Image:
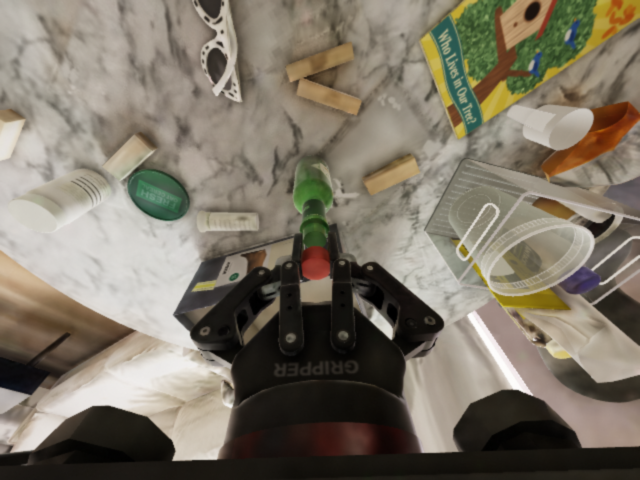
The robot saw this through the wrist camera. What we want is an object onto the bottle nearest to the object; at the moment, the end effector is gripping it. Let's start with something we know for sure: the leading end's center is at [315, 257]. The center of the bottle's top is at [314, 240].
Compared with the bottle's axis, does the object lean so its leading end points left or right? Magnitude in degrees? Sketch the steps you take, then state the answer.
Leading end at [315, 257]
10 mm back along its center line: [315, 265]
If it were straight, that would be at [316, 266]
The difference has a component of 0.0 px left
At about 1.3 px/mm, that's 0.0 / 1.3 = 0.0 mm
Its rear end leans asin(0.0 / 10) = 0° that way
So: 0°
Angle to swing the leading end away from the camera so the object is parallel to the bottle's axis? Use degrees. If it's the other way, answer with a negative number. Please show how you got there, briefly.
If it were straight, the object would be seen about 41° from end-on
It's seen about 38° from end-on
Its rear end leans 41 - 38 = 3° toward the camera, so its leading end points away from the camera
So: -3
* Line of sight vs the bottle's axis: 37°
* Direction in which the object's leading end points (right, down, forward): [-0.03, -0.55, 0.83]
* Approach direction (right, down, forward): [-0.03, -0.60, 0.80]
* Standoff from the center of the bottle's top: 21.8 mm
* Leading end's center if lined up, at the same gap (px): [315, 257]
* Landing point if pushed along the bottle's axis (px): [315, 241]
